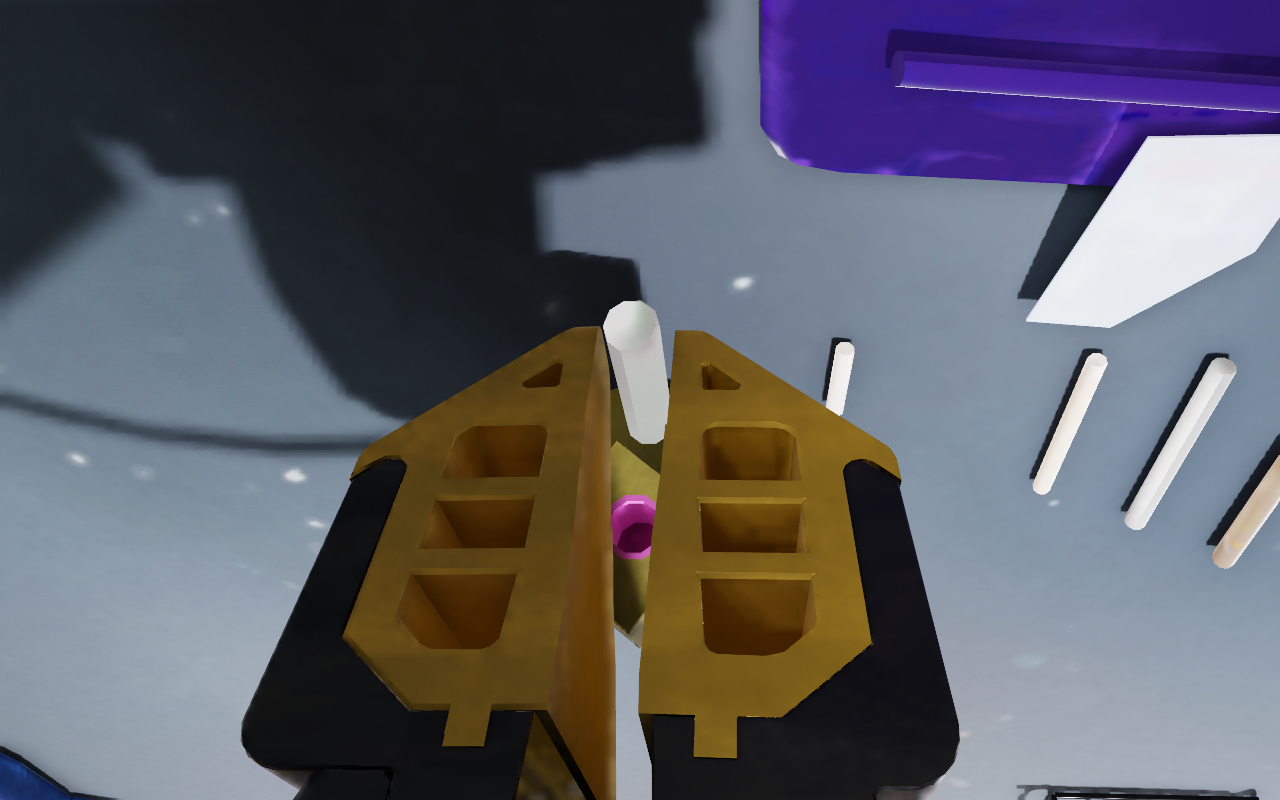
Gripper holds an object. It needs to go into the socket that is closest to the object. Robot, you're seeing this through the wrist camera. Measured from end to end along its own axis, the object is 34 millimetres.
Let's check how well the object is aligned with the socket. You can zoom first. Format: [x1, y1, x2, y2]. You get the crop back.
[500, 290, 830, 620]
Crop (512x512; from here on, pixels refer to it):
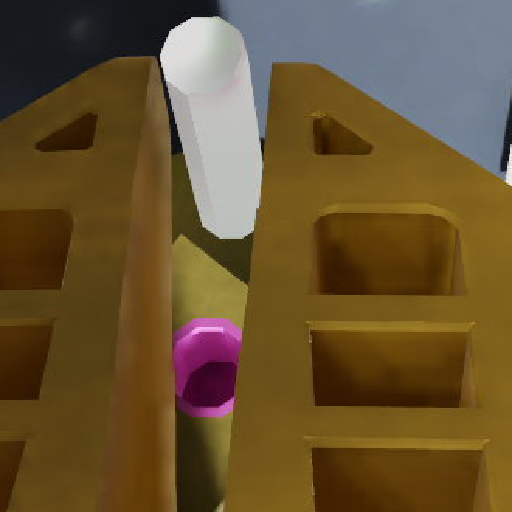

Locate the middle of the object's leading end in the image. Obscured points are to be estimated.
(232, 206)

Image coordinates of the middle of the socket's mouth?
(207, 367)

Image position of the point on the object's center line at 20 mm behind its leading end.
(216, 124)

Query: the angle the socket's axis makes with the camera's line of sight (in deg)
11

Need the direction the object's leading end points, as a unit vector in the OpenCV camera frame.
[0.08, 0.37, 0.93]

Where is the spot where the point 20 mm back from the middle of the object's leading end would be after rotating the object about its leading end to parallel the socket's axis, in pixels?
(221, 143)

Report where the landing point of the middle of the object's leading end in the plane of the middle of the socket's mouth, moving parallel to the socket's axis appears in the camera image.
(244, 272)

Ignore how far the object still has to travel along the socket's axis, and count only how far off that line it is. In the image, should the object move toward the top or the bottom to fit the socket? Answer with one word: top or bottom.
bottom

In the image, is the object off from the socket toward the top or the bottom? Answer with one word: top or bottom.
top

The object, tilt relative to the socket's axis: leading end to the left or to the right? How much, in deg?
1 degree right

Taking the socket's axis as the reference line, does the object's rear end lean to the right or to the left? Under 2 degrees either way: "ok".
ok

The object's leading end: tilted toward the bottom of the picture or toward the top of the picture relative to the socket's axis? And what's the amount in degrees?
5 degrees down

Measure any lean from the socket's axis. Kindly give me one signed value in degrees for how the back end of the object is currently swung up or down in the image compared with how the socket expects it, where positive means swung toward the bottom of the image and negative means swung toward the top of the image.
-5°

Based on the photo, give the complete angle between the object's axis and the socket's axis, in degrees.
5
